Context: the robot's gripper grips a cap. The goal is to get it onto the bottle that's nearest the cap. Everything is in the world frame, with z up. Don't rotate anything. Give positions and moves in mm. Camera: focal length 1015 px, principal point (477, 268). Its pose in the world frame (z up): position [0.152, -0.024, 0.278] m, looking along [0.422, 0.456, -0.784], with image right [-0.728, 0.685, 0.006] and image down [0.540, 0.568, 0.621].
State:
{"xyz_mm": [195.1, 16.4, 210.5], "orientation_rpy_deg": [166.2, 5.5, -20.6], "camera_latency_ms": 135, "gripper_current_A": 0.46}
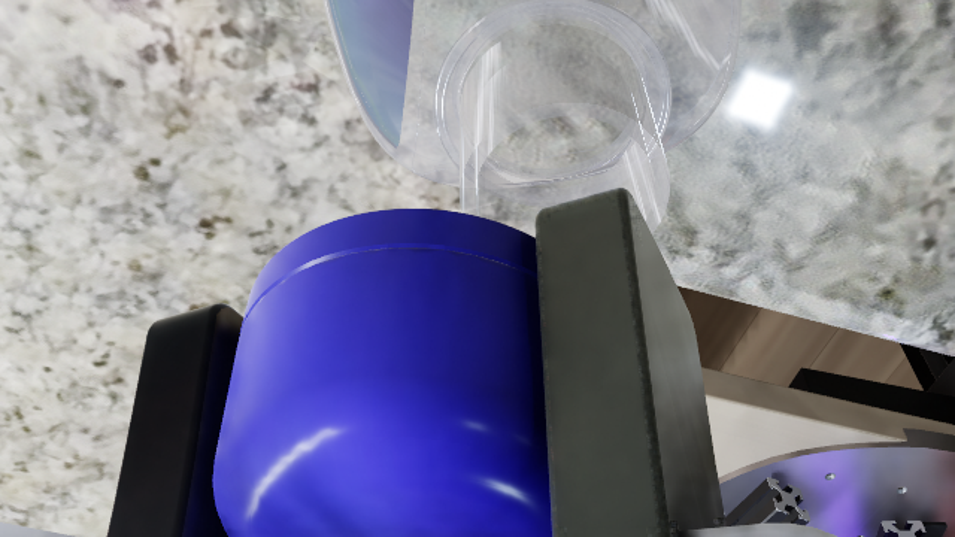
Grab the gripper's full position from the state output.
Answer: [195.1, 16.4, 210.5]
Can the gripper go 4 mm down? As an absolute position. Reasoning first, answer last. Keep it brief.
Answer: Now at [195.1, 16.4, 210.5]
Move by [0.0, 0.0, -4.0]
x: 195.1 + 0.0 = 195.1
y: 16.4 + 0.0 = 16.4
z: 210.5 - 4.0 = 206.5
Final answer: [195.1, 16.4, 206.5]
